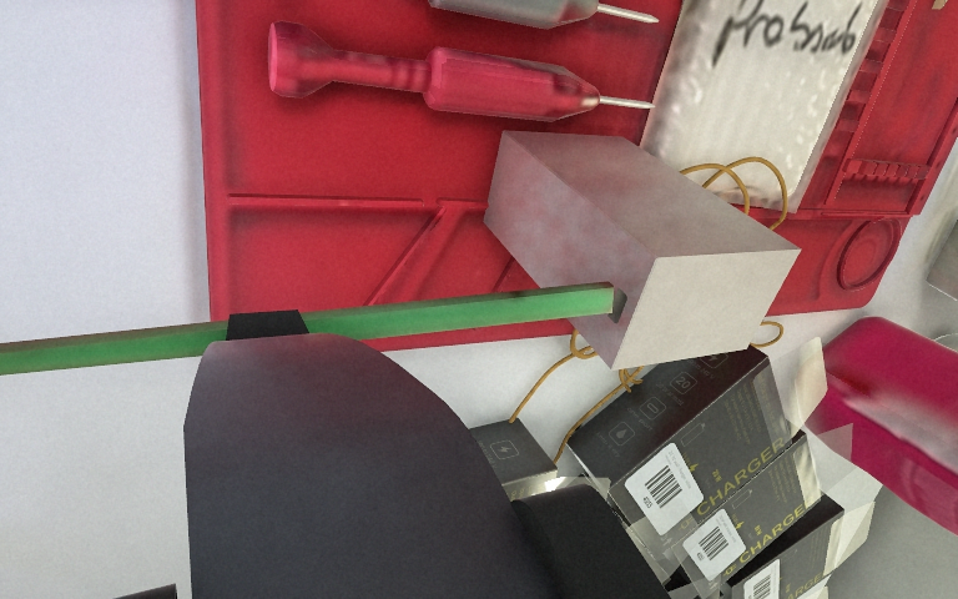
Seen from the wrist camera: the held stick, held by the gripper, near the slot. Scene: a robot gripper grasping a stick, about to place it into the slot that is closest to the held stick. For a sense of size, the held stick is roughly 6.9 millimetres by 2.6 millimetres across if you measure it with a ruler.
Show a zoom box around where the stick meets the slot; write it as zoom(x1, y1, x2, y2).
zoom(480, 200, 690, 410)
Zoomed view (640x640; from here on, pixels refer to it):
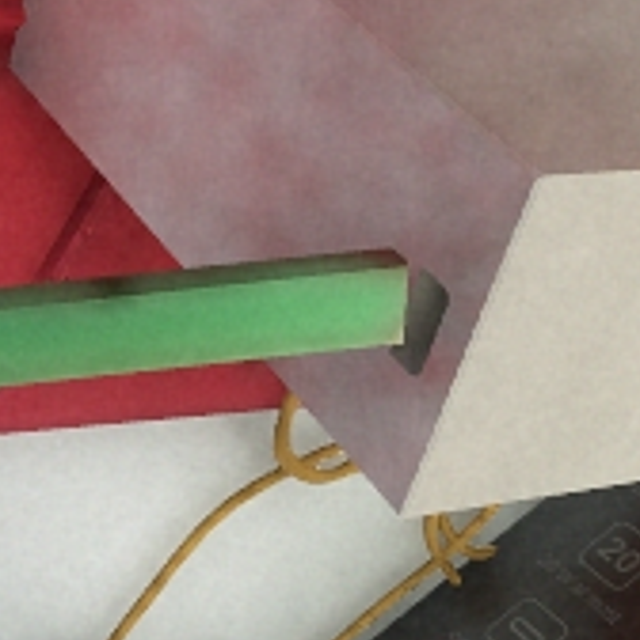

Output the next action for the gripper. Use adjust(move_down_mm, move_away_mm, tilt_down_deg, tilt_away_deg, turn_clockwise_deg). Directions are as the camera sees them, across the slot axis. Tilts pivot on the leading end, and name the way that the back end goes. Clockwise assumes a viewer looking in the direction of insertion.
adjust(1.8, 5.4, 0, 0, 5)
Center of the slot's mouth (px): (420, 324)
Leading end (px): (407, 300)
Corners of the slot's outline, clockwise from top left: (422, 265), (452, 294), (417, 382), (389, 353)
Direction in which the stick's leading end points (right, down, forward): [0.90, -0.08, 0.43]
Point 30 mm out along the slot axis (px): (71, 359)
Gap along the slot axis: 5.3 mm
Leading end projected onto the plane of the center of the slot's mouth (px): (465, 295)
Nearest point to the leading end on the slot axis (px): (363, 330)
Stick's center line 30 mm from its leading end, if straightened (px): (35, 335)
